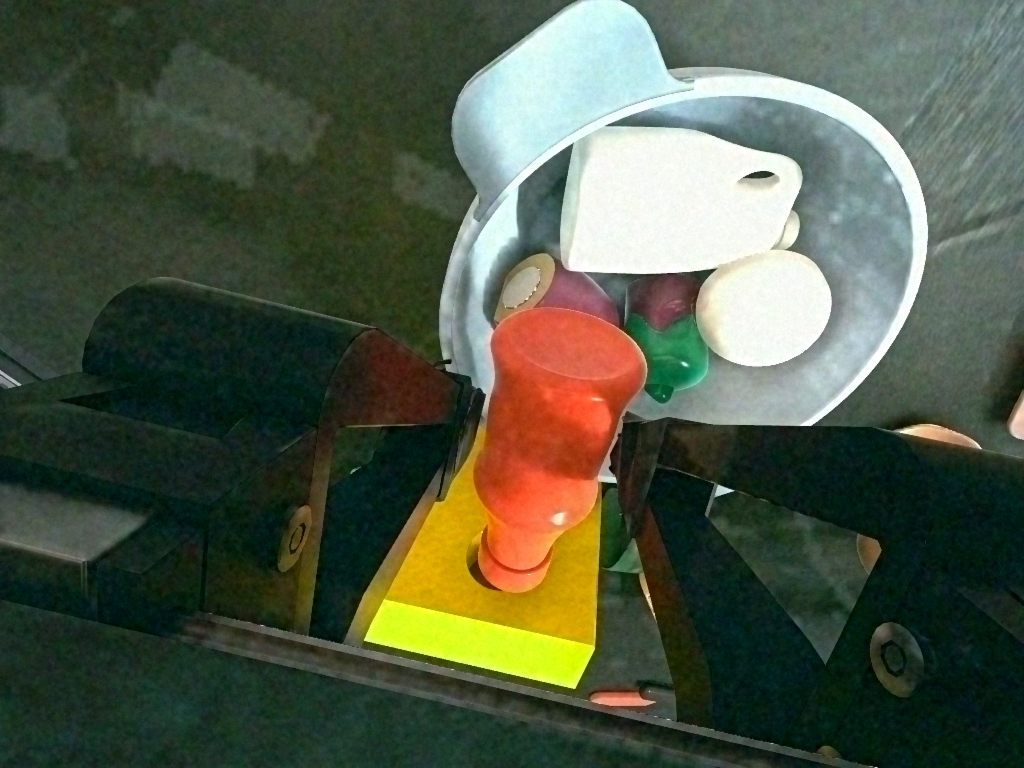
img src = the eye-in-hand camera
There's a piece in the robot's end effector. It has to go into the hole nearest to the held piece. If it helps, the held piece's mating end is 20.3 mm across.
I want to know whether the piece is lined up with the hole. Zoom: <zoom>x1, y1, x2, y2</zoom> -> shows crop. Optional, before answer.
<zoom>250, 270, 730, 750</zoom>
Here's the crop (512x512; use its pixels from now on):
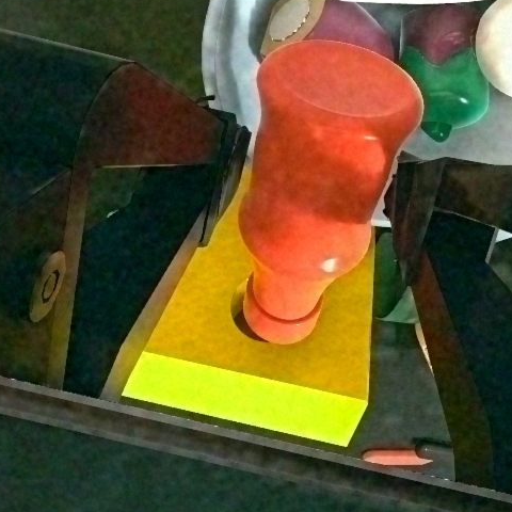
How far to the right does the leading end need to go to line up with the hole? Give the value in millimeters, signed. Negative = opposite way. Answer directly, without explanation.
-3.8
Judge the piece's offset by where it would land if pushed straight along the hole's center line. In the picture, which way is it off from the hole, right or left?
right
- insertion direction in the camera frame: [-0.08, 0.75, 0.65]
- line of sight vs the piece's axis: 34.8 degrees
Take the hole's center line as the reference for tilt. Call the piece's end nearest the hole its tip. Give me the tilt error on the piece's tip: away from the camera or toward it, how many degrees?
Toward the camera, 5.5°
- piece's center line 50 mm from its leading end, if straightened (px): [299, 188]
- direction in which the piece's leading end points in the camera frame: [-0.16, 0.80, 0.58]
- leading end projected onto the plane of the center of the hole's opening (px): [274, 345]
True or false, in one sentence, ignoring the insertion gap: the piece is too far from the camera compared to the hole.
False, it is not too far from the camera.
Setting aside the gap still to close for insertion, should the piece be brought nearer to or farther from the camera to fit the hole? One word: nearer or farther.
farther
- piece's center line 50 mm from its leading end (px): [316, 175]
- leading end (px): [279, 311]
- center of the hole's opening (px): [267, 306]
